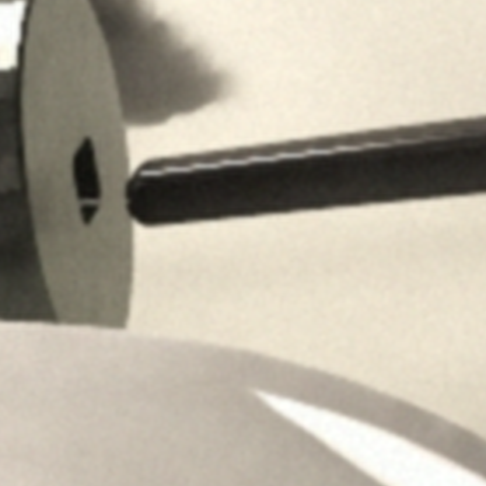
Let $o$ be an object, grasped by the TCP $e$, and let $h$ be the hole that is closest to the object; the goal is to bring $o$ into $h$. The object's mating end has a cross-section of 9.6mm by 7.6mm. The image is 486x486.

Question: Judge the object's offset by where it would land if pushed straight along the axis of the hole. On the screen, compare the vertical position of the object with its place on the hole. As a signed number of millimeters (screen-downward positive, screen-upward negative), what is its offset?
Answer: +2.2 mm

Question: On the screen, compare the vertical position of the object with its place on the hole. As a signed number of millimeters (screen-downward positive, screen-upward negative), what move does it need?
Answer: -2.2 mm

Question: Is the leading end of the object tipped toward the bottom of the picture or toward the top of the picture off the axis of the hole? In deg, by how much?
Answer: 0°

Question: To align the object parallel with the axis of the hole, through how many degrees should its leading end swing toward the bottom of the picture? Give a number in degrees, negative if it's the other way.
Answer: 0

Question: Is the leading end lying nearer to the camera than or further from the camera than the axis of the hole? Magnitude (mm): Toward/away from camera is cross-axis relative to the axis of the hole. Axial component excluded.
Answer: 3.4 mm nearer

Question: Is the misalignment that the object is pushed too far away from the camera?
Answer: No

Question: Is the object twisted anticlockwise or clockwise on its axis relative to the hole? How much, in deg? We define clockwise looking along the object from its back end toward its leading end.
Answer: 6° clockwise
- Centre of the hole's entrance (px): (87, 181)
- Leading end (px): (129, 195)
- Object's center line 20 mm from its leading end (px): (282, 179)
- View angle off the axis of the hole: 74°
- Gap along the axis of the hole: 6.4 mm
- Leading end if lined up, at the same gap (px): (133, 176)
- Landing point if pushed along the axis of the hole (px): (82, 199)
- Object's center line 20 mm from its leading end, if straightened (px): (282, 180)
